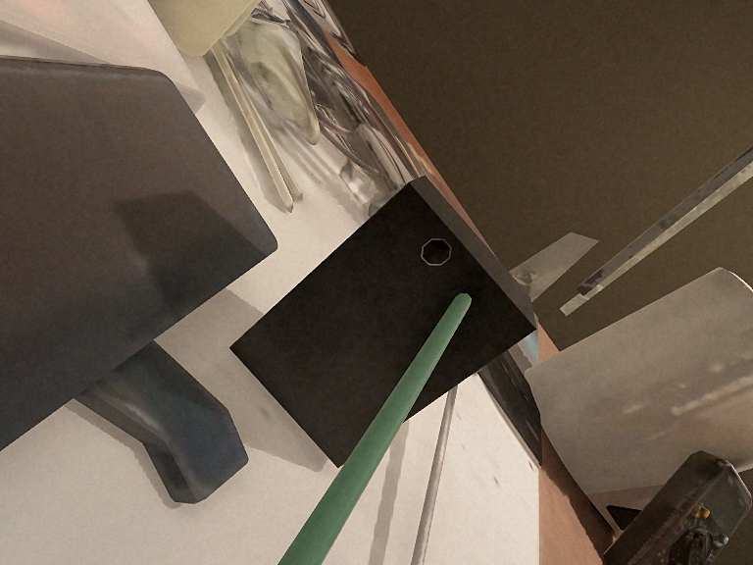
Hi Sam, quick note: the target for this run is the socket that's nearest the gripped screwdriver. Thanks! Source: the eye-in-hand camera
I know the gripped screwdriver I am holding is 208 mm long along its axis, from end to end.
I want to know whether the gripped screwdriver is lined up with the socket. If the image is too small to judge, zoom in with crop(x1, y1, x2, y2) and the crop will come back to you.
crop(380, 210, 540, 370)
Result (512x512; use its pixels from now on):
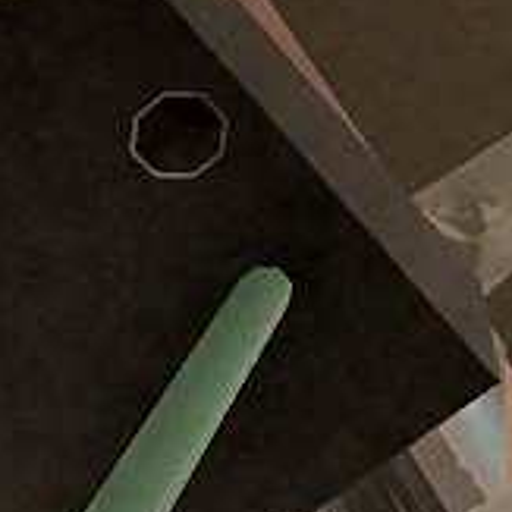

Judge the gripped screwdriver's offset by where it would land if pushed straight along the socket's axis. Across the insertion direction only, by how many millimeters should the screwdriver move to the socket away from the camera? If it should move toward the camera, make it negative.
-10.1 mm

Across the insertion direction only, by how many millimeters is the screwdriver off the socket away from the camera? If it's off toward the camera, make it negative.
+10.1 mm

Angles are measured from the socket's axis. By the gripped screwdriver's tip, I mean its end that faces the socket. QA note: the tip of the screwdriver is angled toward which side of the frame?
Right

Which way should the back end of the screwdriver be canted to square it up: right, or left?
It should be canted right.

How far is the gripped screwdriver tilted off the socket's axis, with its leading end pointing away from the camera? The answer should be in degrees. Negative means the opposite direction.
-10

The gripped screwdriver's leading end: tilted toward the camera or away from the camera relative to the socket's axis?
Toward
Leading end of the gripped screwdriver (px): (264, 290)
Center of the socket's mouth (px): (178, 136)
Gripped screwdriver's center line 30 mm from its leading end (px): (171, 443)
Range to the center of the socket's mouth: 15.2 cm
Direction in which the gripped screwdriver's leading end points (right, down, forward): [0.39, -0.36, 0.85]

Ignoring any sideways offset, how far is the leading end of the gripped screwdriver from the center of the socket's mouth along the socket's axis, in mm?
Can't tell exactly from nearly end-on: probably 0 to 14 mm. A look from the side would help.
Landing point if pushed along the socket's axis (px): (267, 279)
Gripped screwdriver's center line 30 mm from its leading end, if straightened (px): (237, 406)
